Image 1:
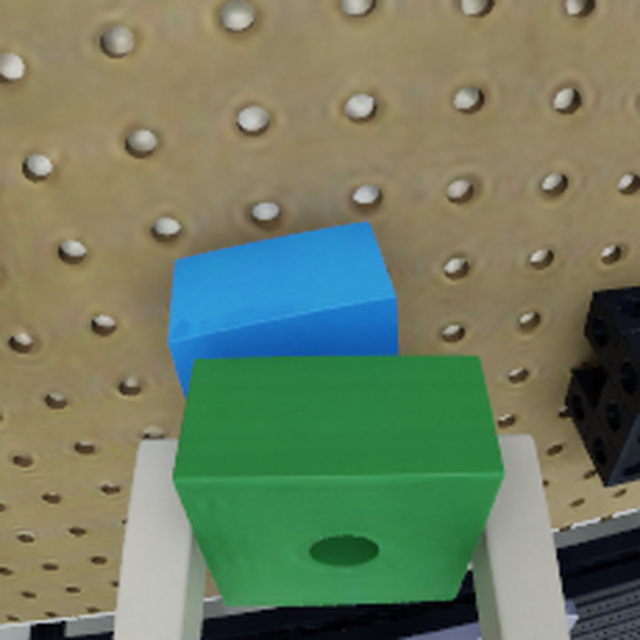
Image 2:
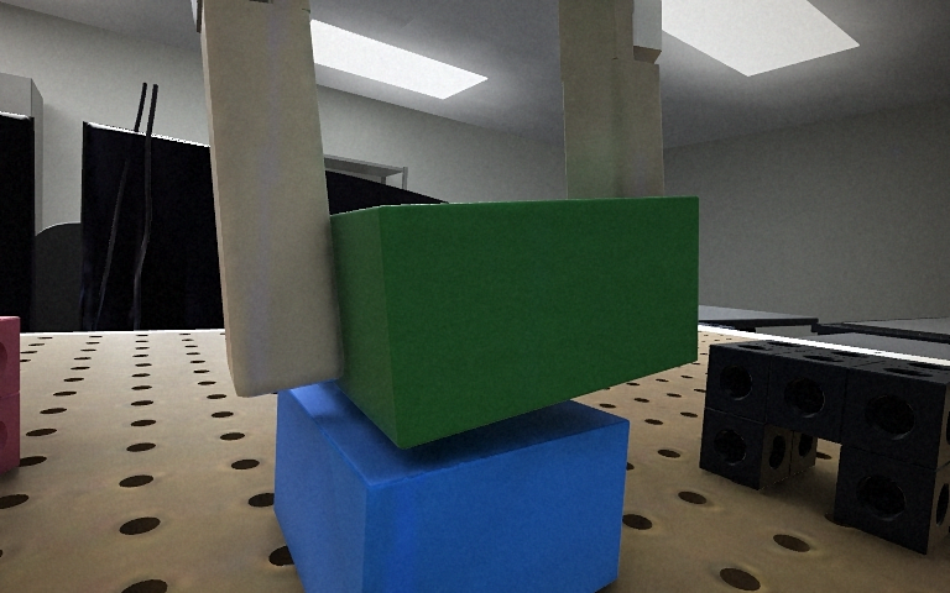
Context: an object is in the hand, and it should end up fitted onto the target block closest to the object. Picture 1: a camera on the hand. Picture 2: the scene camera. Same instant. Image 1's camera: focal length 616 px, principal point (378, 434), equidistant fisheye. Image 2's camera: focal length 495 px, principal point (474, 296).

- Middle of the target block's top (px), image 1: (293, 412)
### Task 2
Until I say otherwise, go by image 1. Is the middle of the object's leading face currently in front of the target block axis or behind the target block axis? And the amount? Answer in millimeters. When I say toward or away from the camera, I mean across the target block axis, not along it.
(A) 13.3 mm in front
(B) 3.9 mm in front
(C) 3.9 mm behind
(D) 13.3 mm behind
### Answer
C
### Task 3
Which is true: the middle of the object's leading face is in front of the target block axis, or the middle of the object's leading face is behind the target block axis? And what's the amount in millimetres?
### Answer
Behind, 3.9 mm
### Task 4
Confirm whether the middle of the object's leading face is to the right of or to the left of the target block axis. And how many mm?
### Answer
Right, 9.5 mm
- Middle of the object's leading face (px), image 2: (484, 358)
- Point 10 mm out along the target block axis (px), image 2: (436, 350)
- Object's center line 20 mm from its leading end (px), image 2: (479, 264)
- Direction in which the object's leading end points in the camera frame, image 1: [-0.05, -0.79, 0.61]
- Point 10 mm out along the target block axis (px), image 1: (298, 443)
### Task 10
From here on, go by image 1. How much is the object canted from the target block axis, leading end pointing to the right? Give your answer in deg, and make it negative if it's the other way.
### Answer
8
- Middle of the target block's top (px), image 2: (433, 398)
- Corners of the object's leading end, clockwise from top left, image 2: (304, 356), (520, 318), (706, 361), (400, 451)
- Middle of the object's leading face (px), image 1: (337, 442)
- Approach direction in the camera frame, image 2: [-0.06, 1.00, 0.06]
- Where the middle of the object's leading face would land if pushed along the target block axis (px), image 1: (332, 416)
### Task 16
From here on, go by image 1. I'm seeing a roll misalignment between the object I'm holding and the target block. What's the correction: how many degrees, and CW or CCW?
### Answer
5° CCW
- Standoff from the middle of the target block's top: 8.5 mm
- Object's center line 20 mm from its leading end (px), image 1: (338, 511)
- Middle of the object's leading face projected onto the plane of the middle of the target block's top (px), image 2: (481, 398)
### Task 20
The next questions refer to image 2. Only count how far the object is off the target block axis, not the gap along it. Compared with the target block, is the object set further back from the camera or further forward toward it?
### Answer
Further back
